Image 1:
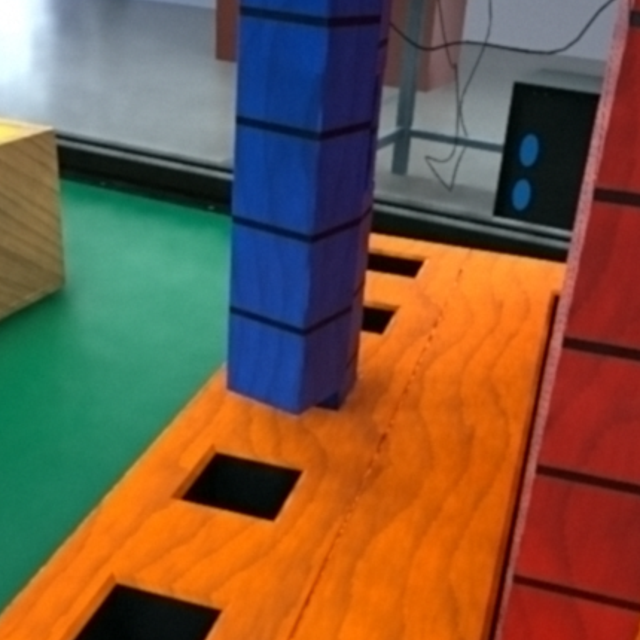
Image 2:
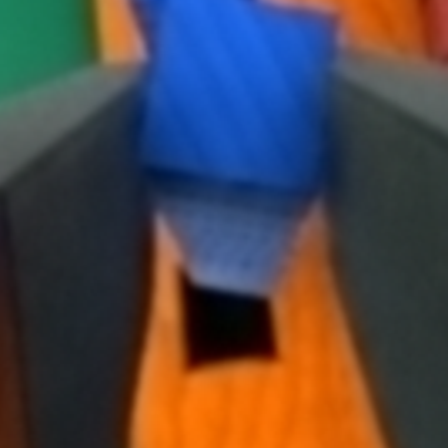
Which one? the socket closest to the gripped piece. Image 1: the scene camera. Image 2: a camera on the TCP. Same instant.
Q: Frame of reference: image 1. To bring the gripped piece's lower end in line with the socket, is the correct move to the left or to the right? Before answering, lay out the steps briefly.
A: Leading end at [286, 388], socket at [243, 480]
Gap along the axis ≈ 12.5 mm
Pushed straight in, it lands at [282, 454]
Its miss has a component of 37.8 px to the right
Scale that way ≈ 6.13 px/mm
Offset = 37.8 / 6.13 = 6.2 mm
Answer: left
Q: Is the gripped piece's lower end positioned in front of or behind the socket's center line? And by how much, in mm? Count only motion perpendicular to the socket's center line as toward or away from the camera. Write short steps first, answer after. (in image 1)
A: Leading end at [286, 388], socket at [243, 480]
Gap along the axis ≈ 12.5 mm
Pushed straight in, it lands at [282, 454]
Its miss has a component of 27.4 px away from the viewer
Scale that way ≈ 3.35 px/mm
Offset = 27.4 / 3.35 = 8.2 mm
Answer: 8.2 mm behind
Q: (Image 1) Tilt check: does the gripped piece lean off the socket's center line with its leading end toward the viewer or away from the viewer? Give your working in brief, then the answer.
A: If it were straight, the gripped piece would be seen about 62° from end-on
It's seen about 64° from end-on
Its back end leans 64 - 62 = 2° away from the viewer, so its leading end points toward the viewer
Answer: toward
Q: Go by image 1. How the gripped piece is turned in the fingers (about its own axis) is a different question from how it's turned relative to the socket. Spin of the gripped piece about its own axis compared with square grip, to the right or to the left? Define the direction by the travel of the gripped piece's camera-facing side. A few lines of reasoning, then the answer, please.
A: Across its leading end, its midline runs from [250, 376] to [322, 402]
Square in the fingers, that would run from [245, 379] to [327, 398]
So it's rolled about 13° to the left
Answer: left
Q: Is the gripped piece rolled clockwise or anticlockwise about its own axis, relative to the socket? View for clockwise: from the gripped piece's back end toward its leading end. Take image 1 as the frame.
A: clockwise
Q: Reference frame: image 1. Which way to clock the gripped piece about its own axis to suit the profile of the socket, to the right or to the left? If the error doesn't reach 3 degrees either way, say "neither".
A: right
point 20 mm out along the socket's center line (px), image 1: [246, 368]
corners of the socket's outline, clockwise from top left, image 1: [214, 444], [307, 464], [275, 520], [174, 497]
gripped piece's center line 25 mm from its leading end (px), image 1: [296, 238]
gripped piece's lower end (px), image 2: [240, 245]
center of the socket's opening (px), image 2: [227, 311]
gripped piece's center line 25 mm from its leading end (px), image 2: [240, 230]
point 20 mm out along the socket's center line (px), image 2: [227, 310]
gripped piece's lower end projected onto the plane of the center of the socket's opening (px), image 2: [240, 248]
